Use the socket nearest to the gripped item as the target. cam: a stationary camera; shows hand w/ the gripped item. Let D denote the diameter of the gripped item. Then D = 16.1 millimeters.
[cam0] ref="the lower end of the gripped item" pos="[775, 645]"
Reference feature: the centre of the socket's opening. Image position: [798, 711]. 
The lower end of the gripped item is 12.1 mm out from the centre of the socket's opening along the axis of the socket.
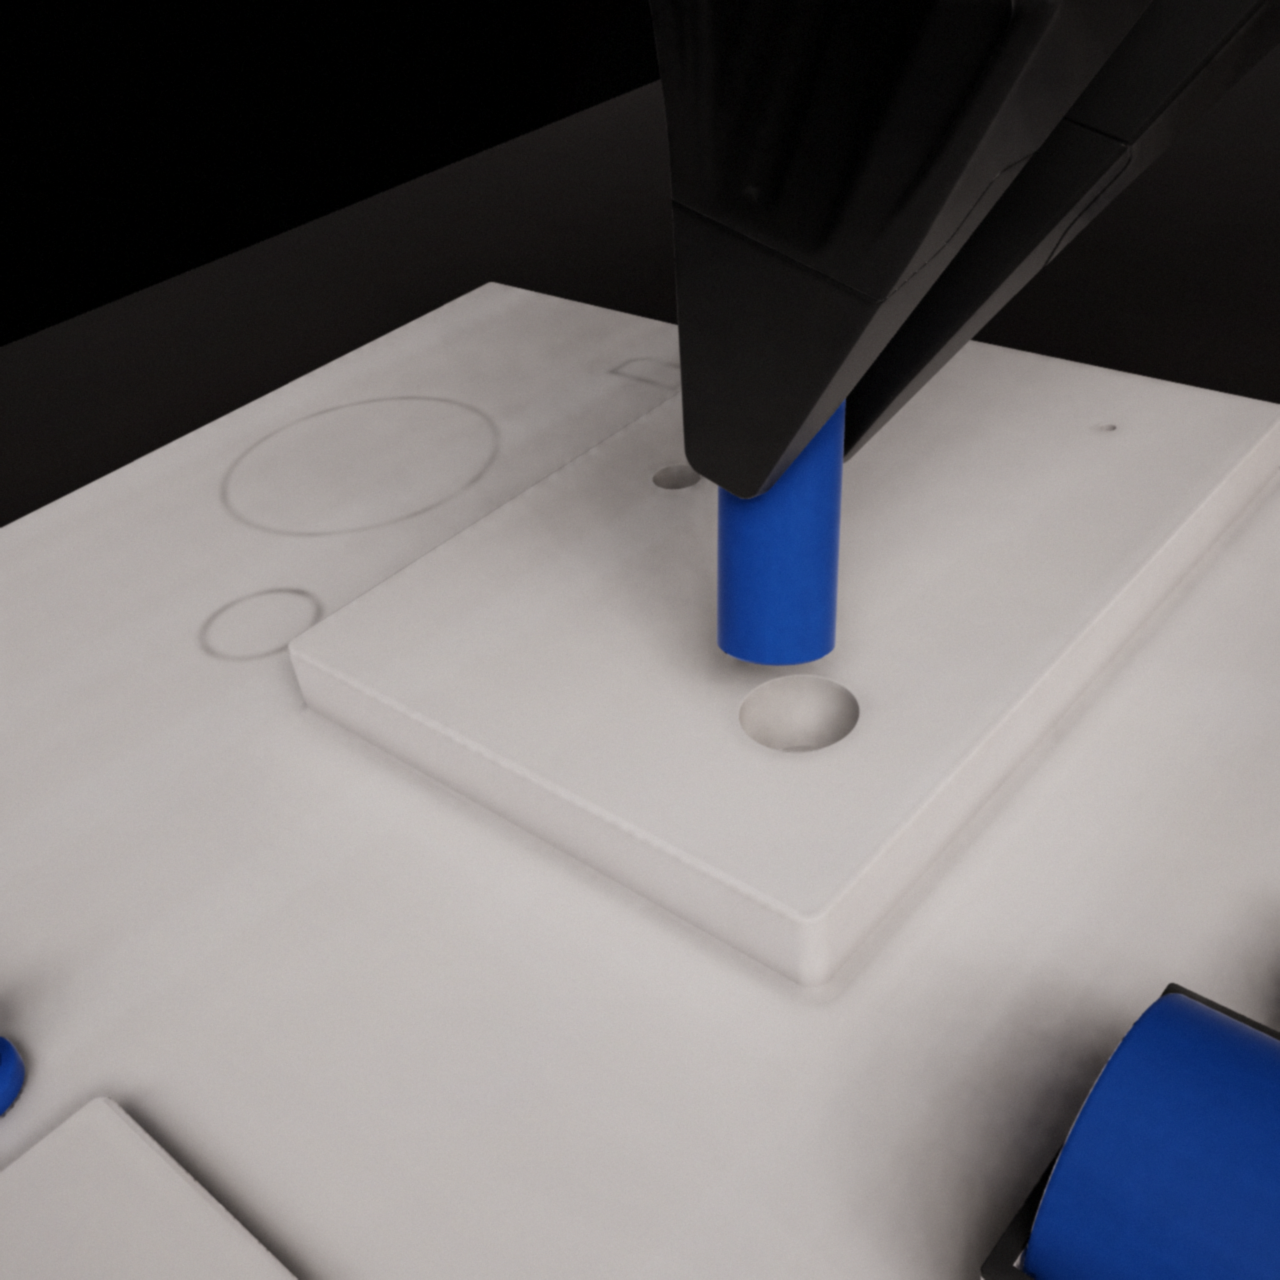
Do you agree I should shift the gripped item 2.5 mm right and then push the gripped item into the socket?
No. Swing the gripped item's tail end 5° left and 16° toward the camera, pivoting on its bottom. Then make that move, and slide it straight in.

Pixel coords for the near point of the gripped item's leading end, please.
[778, 667]

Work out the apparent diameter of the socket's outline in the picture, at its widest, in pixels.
118 px

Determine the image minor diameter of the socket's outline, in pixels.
75 px

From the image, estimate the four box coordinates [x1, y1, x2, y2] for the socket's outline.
[739, 675, 857, 750]

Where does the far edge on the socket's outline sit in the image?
[795, 674]

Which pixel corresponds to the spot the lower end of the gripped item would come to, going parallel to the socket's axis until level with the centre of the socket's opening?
[780, 713]

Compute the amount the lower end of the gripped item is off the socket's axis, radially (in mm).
2.5 mm
